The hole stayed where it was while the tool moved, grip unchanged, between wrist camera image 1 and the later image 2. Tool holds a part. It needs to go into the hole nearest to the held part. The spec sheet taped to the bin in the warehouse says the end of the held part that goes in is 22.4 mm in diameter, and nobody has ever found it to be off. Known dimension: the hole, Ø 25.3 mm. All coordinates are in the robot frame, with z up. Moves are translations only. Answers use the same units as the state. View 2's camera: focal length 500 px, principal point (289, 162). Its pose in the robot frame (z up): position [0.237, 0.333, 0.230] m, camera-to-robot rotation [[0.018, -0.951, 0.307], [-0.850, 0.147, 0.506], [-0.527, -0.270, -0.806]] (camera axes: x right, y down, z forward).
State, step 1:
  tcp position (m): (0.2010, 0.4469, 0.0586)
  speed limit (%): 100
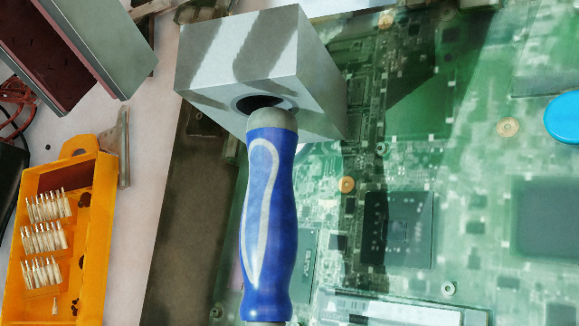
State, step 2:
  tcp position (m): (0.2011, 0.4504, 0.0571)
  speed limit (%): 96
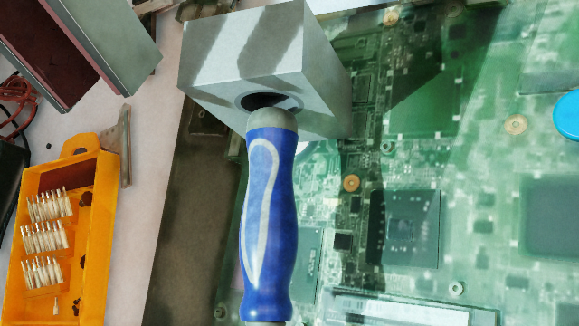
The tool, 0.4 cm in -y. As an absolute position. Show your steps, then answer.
Now at (0.2011, 0.4504, 0.0571)
Move by (0.0000, -0.0040, 0.0000)
x: 0.2011 + 0.0000 = 0.2011
y: 0.4504 - 0.0040 = 0.4464
z: 0.0571 + 0.0000 = 0.0571
Final answer: (0.2011, 0.4464, 0.0571)
